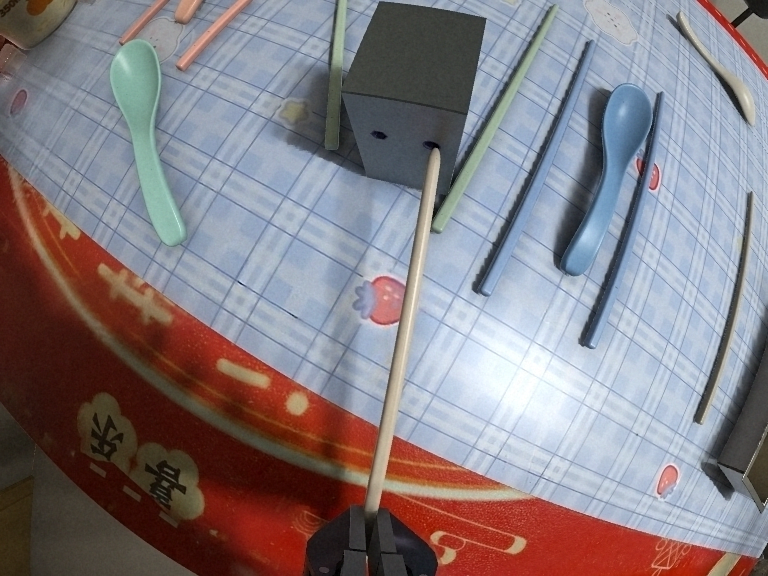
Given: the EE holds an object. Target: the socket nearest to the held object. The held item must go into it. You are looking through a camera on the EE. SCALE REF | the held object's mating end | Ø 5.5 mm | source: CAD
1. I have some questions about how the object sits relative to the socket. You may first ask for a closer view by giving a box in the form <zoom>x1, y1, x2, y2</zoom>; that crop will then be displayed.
<zoom>380, 110, 480, 210</zoom>
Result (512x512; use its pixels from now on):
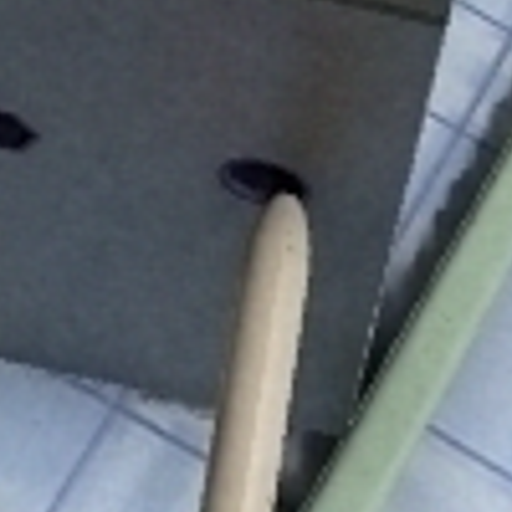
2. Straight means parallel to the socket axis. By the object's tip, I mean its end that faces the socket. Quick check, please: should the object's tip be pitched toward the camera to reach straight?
No
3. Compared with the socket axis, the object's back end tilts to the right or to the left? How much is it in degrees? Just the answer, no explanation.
4.8° right
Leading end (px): x=286, y=193
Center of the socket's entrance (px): x=265, y=183
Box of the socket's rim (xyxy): [225, 162, 305, 204]
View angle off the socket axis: 61.6°
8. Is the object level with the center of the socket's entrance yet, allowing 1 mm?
Yes
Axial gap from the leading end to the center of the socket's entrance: 0.3 mm
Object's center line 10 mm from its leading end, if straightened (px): x=258, y=304
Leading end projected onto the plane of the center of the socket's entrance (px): x=286, y=190
